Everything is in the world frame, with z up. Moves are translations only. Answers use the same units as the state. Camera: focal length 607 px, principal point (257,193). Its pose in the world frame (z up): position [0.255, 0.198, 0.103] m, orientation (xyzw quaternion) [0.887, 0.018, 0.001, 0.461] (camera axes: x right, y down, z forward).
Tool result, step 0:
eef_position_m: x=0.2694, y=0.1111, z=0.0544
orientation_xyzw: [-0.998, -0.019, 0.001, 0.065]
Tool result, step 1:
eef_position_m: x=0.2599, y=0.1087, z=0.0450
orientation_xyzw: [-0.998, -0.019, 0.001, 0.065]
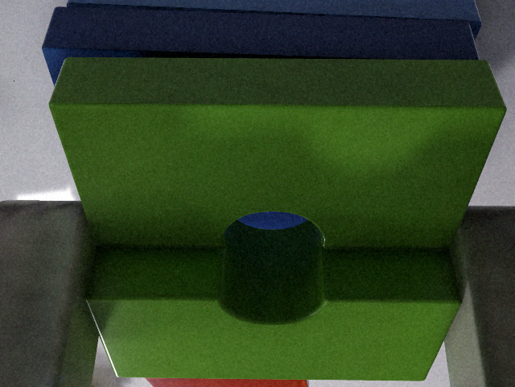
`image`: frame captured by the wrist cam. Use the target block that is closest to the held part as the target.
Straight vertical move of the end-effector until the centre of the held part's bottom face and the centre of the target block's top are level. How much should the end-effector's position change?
x=0.0000, y=0.0000, z=-0.0111
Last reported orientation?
[-0.998, -0.019, 0.001, 0.065]
